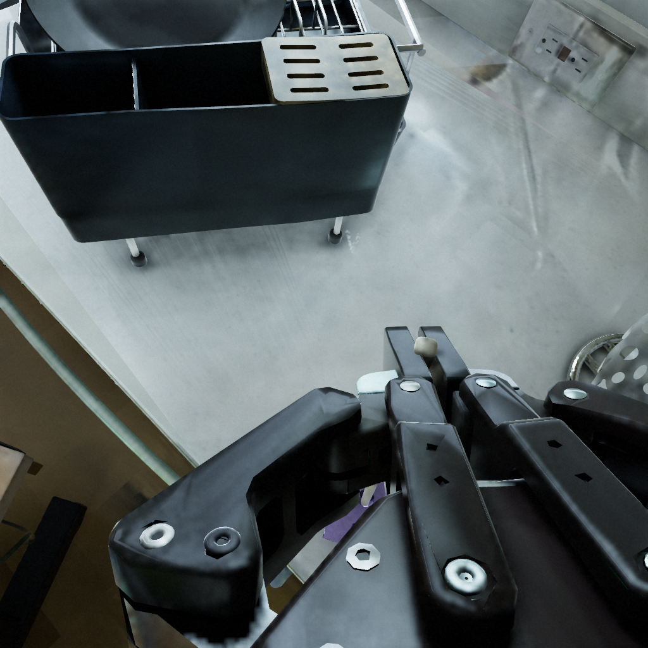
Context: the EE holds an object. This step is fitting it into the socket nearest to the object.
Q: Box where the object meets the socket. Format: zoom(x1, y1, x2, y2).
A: zoom(300, 450, 400, 550)
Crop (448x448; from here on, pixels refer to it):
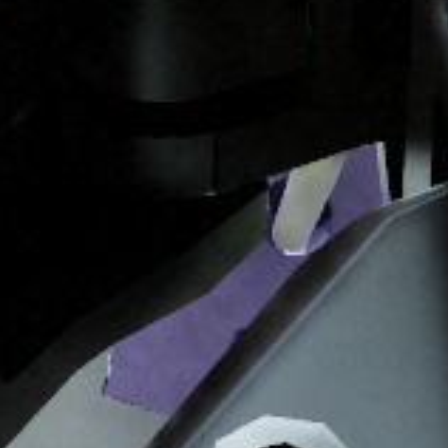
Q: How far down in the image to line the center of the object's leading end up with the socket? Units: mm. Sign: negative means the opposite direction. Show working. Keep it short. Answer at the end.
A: Leading end at [289, 235], socket at [295, 216]
Gap along the axis ≈ 5.2 mm
Pushed straight in, it lands at [291, 229]
Its miss has a component of 13.5 px down in the image
Scale that way ≈ 7.09 px/mm
Offset = 13.5 / 7.09 = 1.9 mm
Answer: -1.9
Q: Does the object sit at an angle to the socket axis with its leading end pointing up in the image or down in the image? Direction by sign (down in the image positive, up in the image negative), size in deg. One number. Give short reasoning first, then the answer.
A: Leading end at [289, 235]
30 mm back along its center line: [307, 191]
If it were straight, that would be at [278, 269]
The difference has a component of 76.3 px up in the image
At about 7.86 px/mm, that's 76.3 / 7.86 = 9.7 mm
Its rear end leans asin(9.7 / 30) = 19° that way, so its leading end points down in the image
Answer: 19
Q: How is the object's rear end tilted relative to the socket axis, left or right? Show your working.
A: Leading end at [289, 235]
30 mm back along its center line: [307, 191]
If it were straight, that would be at [278, 269]
The difference has a component of 29.2 px right
At about 7.51 px/mm, that's 29.2 / 7.51 = 3.9 mm
Its rear end leans asin(3.9 / 30) = 7° that way, so its leading end points left
Answer: Right
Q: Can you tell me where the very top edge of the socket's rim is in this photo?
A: [294, 176]
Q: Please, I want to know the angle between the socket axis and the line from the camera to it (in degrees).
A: 8°
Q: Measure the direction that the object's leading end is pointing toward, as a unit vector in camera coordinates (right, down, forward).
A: [-0.01, 0.50, 0.87]
